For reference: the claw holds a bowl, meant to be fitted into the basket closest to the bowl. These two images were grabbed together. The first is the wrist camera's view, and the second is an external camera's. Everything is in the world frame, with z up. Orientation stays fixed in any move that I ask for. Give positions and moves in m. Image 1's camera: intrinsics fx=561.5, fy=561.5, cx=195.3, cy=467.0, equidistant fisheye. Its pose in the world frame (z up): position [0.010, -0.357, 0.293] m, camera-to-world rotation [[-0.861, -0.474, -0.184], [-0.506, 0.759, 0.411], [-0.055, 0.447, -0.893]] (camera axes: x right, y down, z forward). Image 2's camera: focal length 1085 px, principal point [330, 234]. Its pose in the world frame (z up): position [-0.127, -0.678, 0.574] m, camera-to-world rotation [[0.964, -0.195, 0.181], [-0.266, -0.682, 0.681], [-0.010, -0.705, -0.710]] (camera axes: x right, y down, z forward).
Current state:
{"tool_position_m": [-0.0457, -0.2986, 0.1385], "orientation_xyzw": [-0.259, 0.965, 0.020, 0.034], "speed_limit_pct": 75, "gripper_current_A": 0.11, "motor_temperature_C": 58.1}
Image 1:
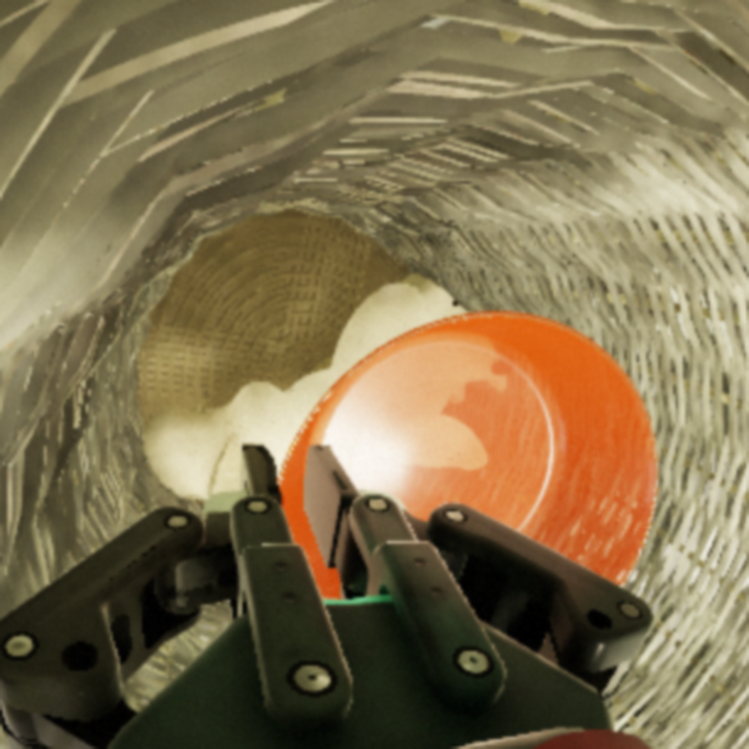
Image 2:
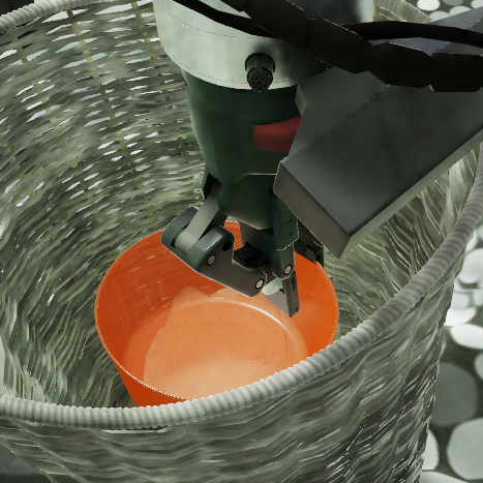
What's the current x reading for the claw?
-0.0457

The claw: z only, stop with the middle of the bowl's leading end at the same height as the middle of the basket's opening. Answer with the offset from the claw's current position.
[0.0000, 0.0000, -0.0082]
